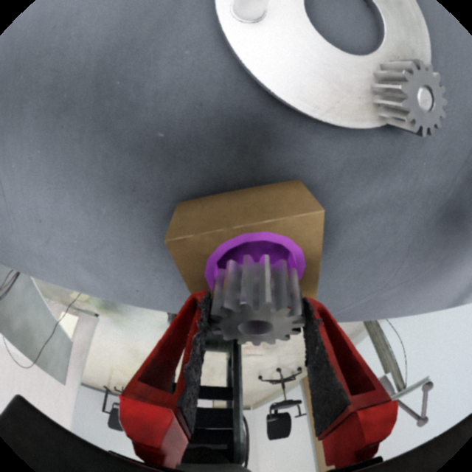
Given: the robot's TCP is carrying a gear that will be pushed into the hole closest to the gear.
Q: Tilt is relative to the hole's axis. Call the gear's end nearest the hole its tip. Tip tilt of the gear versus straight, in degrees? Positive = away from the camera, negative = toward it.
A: -2.5°
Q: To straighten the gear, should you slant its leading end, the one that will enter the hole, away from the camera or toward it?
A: away
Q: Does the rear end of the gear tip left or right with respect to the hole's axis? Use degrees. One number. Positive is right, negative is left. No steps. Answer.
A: -7.9
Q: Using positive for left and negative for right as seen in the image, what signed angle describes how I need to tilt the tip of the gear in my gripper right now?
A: 7.9°
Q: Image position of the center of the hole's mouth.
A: (256, 274)
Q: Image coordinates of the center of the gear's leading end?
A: (257, 283)
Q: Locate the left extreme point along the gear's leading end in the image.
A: (216, 285)
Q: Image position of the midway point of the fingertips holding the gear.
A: (255, 305)
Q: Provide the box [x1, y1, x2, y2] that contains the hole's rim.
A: [213, 240, 296, 299]
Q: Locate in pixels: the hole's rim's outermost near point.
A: (250, 241)
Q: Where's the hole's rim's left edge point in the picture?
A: (215, 280)
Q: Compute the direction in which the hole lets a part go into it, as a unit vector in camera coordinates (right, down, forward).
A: [-0.05, -0.58, 0.81]
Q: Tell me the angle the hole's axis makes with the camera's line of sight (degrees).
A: 46.5°
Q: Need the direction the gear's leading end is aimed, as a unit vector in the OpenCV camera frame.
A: [0.08, -0.63, 0.77]
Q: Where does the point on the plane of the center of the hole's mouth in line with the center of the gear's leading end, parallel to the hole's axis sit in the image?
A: (255, 273)
